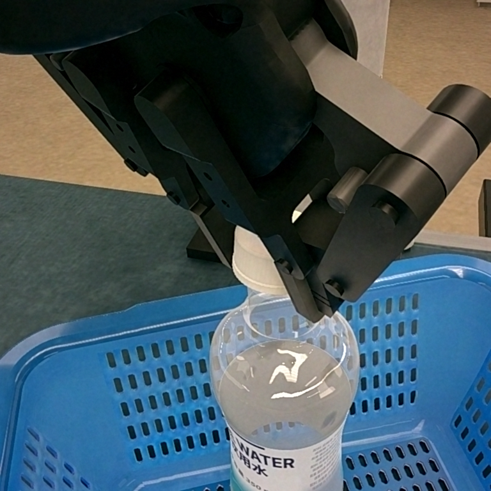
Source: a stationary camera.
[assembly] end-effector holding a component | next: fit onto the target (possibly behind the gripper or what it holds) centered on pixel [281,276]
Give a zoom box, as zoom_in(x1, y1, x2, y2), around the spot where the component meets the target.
zoom_in(200, 210, 370, 380)
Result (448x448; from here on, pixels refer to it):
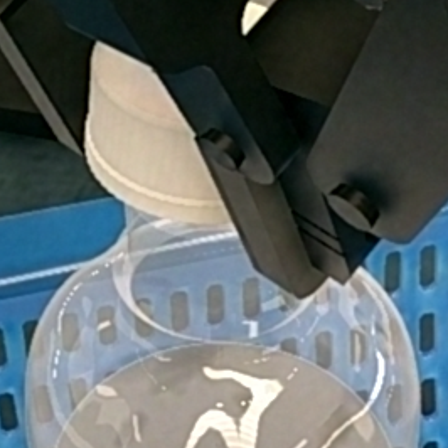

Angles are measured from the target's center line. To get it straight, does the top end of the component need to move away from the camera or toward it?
Toward

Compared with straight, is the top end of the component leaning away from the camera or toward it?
Away

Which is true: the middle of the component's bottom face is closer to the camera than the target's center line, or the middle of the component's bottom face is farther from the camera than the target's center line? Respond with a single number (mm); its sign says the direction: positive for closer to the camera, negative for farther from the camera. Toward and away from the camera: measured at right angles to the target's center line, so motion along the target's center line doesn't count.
2
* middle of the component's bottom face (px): (201, 147)
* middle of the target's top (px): (215, 176)
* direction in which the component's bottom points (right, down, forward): [-0.02, 0.80, 0.60]
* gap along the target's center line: 7 mm
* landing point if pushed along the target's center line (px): (202, 186)
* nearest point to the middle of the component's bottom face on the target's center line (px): (214, 137)
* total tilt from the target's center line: 5°
